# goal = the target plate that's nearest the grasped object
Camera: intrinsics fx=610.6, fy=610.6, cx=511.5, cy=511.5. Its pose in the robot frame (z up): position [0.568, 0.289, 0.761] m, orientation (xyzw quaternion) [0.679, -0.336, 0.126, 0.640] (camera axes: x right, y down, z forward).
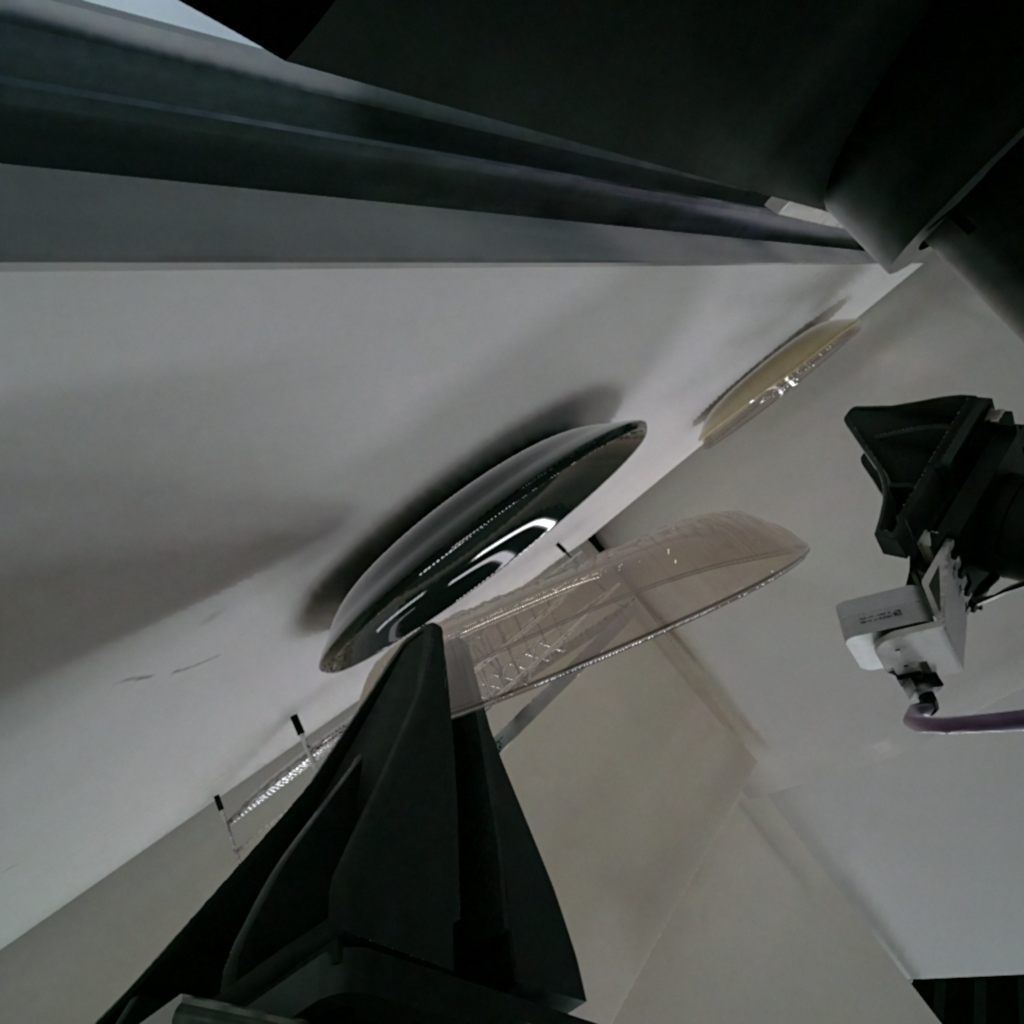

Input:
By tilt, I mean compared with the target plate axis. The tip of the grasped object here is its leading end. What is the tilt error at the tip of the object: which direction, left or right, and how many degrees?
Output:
Right, 14.6°
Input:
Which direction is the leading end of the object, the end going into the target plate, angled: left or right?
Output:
right
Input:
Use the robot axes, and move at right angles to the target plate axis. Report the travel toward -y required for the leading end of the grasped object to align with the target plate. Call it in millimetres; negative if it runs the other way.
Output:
25.2
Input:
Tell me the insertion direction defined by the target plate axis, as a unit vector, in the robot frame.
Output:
[0.00, 0.00, -1.00]
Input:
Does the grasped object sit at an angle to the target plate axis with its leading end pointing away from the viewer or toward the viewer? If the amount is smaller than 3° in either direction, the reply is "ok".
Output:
ok
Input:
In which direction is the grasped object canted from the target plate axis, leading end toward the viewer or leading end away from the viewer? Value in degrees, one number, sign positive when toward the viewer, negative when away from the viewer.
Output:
0.9
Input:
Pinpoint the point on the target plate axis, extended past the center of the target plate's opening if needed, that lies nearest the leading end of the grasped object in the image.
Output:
[526, 595]
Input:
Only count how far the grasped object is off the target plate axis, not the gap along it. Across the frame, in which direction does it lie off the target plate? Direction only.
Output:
right
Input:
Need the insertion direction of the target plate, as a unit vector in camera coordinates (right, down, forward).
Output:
[-0.60, -0.78, 0.15]
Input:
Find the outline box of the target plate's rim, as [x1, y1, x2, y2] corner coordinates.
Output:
[332, 431, 642, 666]
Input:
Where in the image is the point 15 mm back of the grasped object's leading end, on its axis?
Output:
[564, 616]
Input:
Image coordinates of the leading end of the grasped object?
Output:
[547, 576]
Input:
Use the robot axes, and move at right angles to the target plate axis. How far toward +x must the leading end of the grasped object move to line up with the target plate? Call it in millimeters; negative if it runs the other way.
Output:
-18.7
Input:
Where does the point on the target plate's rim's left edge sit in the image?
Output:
[345, 666]
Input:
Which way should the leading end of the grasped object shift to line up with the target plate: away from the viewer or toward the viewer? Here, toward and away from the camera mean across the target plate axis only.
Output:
Away
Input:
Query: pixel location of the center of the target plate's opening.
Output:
[494, 552]
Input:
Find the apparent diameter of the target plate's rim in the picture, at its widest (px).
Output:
388
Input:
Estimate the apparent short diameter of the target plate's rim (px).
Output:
45
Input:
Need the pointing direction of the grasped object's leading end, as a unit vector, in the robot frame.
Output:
[0.25, -0.06, -0.97]
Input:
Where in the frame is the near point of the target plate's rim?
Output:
[472, 532]
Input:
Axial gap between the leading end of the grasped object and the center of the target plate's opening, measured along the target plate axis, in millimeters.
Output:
21.1 mm
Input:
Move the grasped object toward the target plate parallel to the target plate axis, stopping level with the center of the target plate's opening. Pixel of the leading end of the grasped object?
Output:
[510, 528]
